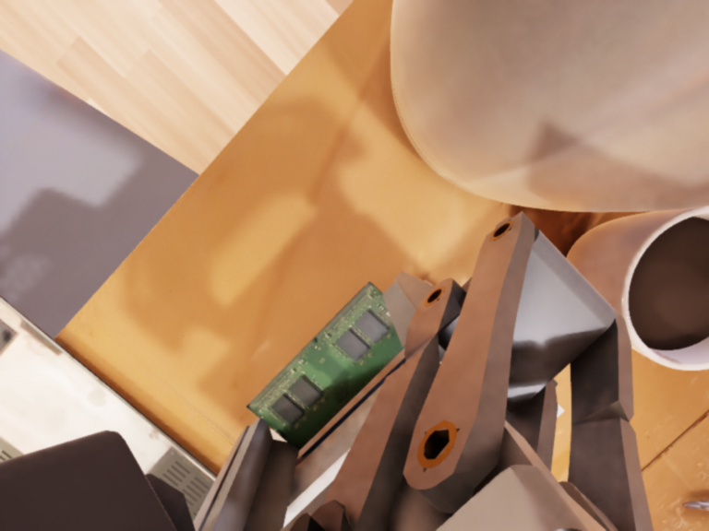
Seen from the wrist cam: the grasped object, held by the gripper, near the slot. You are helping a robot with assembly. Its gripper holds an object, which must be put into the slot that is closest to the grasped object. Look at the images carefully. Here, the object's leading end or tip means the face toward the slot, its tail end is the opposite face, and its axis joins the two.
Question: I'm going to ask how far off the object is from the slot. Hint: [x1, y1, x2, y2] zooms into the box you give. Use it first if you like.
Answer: [230, 261, 500, 531]
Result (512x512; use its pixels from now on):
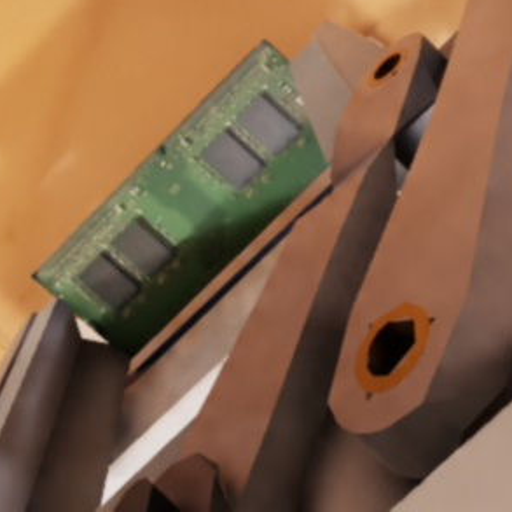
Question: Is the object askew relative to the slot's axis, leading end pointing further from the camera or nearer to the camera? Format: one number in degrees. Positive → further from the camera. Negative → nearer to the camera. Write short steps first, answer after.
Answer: Leading end at (244, 248)
20 mm back along its center line: (175, 186)
If it were straight, that would be at (176, 185)
The difference has a component of 0.1 px further from the camera
At about 1.09 px/mm, that's 0.1 / 1.09 = 0.1 mm
Its tail end leans asin(0.1 / 20) = 0° that way
Final answer: 0
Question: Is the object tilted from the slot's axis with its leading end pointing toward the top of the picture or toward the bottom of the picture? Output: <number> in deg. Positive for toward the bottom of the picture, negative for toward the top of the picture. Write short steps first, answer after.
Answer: Leading end at (244, 248)
20 mm back along its center line: (175, 186)
If it were straight, that would be at (176, 185)
The difference has a component of 1.1 px toward the bottom of the picture
At about 4.96 px/mm, that's 1.1 / 4.96 = 0.2 mm
Its tail end leans asin(0.2 / 20) = 1° that way, so its leading end points toward the top of the picture
Final answer: -1
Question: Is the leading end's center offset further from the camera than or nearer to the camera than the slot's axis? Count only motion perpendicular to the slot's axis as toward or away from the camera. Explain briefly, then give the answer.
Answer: Leading end at (244, 248), slot at (257, 259)
Gap along the axis ≈ 2.8 mm
Pushed straight in, it lands at (253, 257)
Its miss has a component of 4.2 px further from the camera
Scale that way ≈ 1.79 px/mm
Offset = 4.2 / 1.79 = 2.3 mm
Final answer: further
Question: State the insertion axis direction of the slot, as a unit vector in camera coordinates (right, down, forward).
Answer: [0.71, 0.70, 0.12]
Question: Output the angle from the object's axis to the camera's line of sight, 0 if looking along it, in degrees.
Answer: 70°
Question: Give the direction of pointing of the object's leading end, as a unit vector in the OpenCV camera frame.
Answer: [0.72, 0.69, 0.12]
